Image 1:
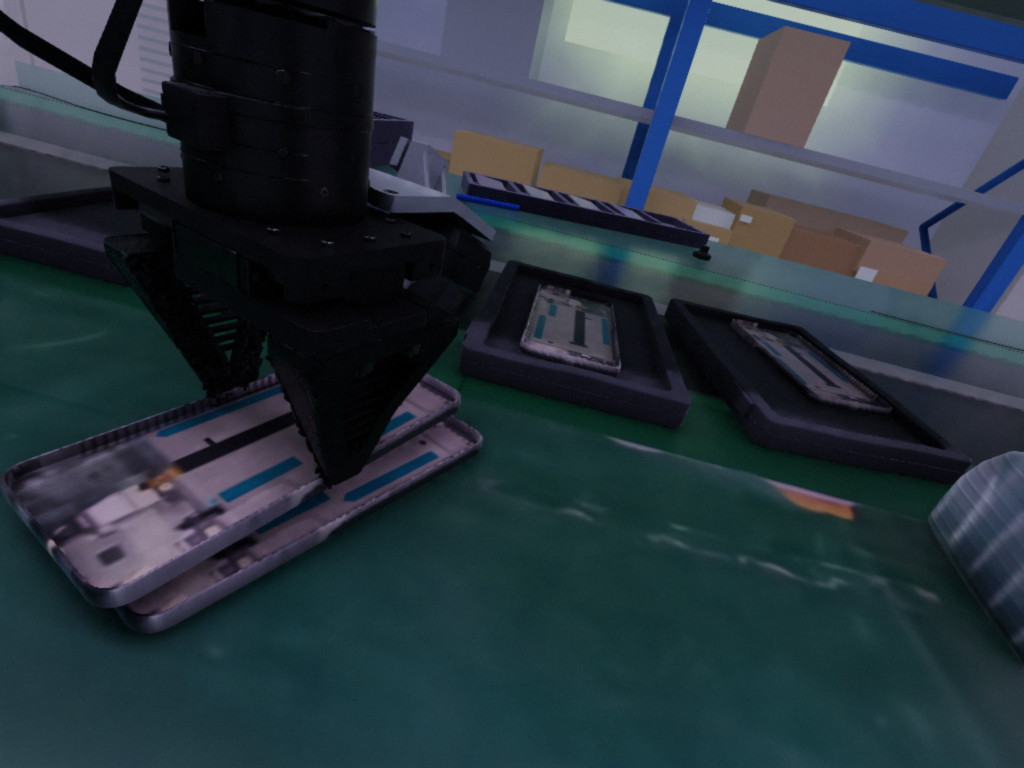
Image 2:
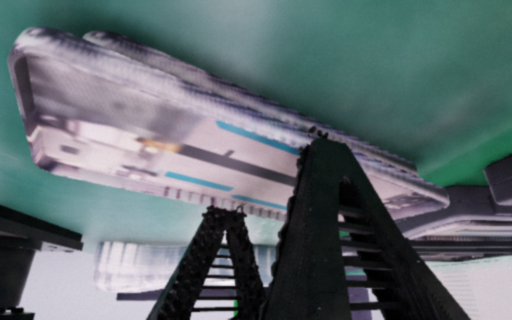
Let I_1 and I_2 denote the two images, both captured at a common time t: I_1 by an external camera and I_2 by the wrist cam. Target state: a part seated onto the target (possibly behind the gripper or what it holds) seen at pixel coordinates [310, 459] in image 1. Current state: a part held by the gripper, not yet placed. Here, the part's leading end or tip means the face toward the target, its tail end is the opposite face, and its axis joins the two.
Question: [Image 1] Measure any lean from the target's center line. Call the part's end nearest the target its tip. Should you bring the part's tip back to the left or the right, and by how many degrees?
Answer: The left, 3°
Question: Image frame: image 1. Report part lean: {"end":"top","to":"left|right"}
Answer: {"end":"top","to":"left"}
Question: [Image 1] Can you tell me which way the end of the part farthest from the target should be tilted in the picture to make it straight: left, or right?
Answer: Right
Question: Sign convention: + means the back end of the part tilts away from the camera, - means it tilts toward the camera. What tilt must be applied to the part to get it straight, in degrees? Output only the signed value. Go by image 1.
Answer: +2
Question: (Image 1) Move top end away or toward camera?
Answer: away
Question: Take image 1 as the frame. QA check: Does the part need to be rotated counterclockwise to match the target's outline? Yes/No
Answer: No
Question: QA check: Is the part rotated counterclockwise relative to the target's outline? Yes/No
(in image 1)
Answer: Yes
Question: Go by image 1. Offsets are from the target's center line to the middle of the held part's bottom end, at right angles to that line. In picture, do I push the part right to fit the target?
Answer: Yes
